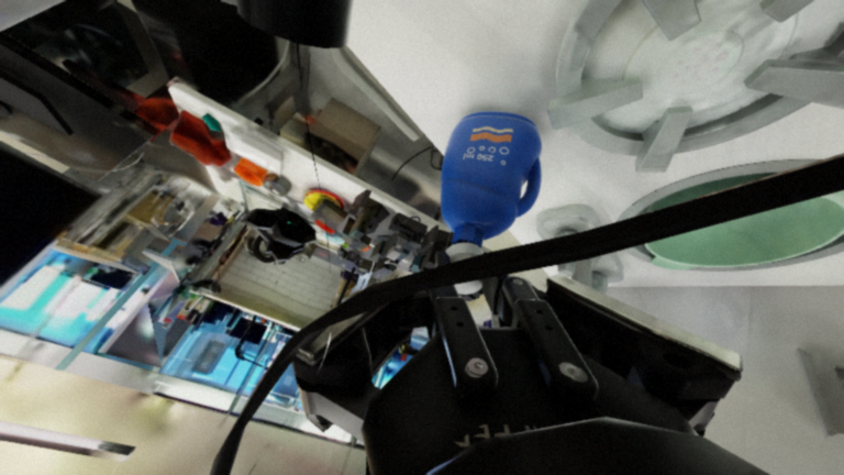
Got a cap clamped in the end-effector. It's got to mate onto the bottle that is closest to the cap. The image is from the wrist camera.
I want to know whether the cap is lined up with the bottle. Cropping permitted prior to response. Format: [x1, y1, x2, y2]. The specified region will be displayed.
[410, 200, 520, 310]
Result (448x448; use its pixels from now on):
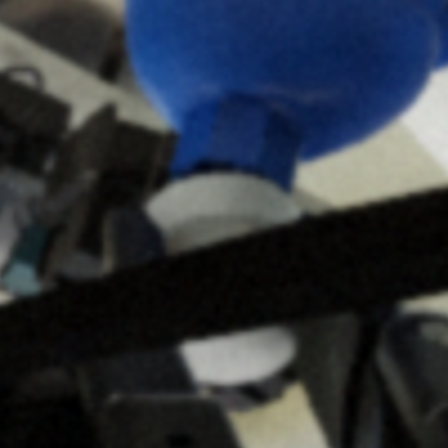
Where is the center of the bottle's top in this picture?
(229, 192)
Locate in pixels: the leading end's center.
(219, 222)
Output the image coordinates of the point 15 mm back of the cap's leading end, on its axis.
(227, 303)
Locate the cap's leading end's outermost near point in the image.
(227, 170)
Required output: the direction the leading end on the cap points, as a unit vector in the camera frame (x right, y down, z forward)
[0.03, -0.75, 0.66]
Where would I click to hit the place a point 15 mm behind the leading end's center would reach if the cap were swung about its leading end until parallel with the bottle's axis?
(198, 308)
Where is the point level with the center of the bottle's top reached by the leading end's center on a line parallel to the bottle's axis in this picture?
(225, 199)
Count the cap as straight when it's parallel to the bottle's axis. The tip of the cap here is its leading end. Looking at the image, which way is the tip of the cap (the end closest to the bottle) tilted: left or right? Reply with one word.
left
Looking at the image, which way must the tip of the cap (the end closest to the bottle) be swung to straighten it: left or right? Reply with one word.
right
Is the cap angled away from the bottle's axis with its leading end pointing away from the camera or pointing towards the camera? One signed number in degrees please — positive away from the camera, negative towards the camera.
12
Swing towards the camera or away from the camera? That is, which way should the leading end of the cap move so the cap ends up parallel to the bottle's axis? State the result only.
towards
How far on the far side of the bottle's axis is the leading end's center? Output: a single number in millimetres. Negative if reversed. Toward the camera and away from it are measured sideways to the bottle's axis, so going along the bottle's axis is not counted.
2.3
